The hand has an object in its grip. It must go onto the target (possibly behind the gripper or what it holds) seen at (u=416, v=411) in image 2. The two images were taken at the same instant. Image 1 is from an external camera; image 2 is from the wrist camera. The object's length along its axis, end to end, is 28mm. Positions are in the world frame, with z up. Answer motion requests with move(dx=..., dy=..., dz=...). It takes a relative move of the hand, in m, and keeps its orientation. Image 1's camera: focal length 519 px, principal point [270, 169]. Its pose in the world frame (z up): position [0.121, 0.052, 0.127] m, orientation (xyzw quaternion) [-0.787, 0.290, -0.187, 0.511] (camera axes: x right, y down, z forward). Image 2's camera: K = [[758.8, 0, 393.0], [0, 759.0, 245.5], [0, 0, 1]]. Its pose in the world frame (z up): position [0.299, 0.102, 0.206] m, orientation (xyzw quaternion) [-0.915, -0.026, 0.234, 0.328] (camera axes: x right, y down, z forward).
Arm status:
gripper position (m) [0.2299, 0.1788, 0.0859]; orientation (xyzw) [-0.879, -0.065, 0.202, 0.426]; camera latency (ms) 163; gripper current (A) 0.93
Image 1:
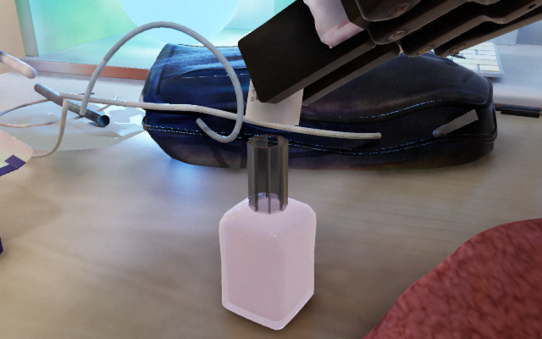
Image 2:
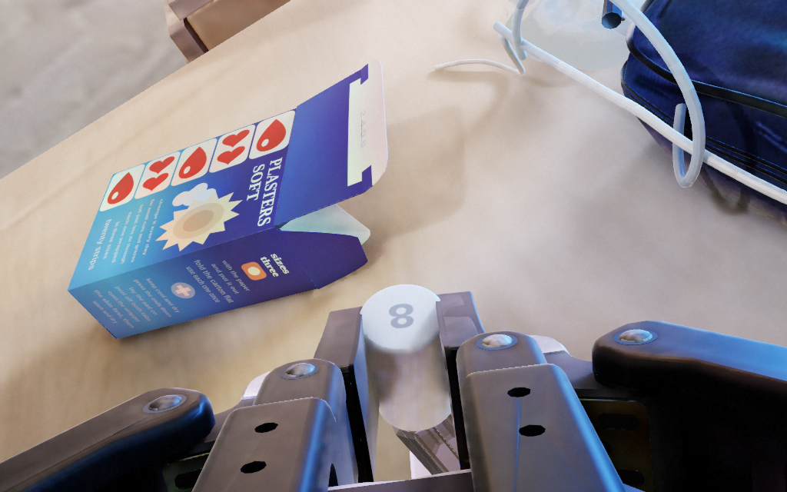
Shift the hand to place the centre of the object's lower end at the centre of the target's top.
move(dx=-0.0024, dy=-0.0008, dz=-0.0061)
